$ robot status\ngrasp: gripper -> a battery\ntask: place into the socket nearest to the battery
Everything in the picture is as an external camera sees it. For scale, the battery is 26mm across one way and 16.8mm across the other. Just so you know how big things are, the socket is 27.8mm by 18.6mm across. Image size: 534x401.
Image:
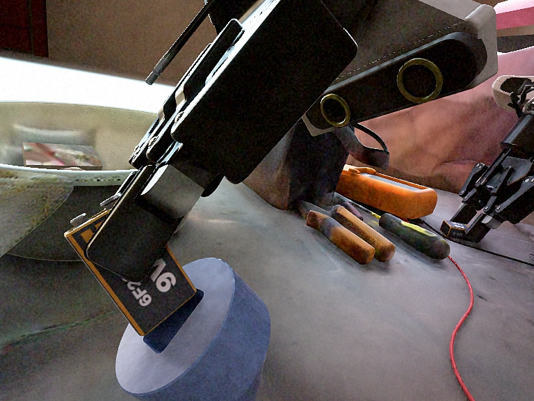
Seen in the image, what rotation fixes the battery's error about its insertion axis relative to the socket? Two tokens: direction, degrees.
anticlockwise 3
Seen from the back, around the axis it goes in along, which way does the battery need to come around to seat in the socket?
Counterclockwise
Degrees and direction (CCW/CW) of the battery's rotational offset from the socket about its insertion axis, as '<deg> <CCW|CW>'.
3 CW
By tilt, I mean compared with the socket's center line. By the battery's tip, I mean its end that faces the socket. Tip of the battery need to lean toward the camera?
No
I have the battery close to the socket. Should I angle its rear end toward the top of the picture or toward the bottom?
Bottom
